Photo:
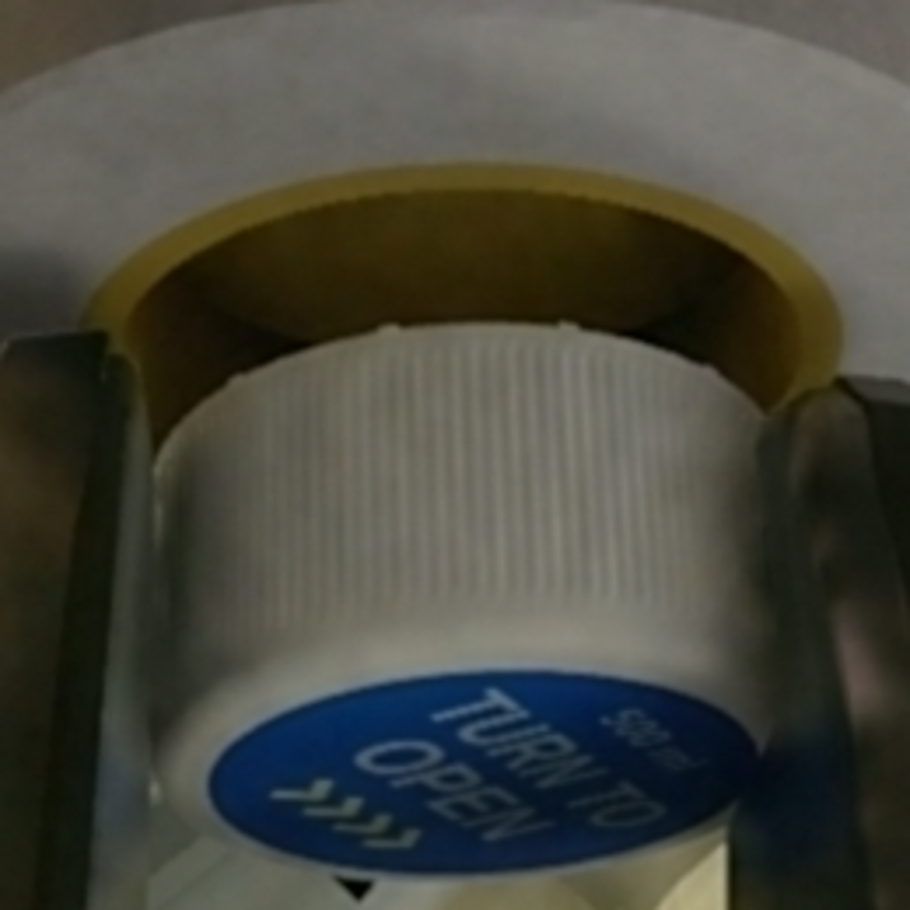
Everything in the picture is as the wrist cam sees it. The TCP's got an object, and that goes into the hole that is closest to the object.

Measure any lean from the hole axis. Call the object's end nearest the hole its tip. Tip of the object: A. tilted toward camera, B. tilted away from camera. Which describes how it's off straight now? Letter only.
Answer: B
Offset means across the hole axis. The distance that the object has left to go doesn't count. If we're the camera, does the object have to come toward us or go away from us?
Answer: toward us
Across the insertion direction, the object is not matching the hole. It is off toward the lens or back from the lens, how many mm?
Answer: Back from the lens, 6 mm.
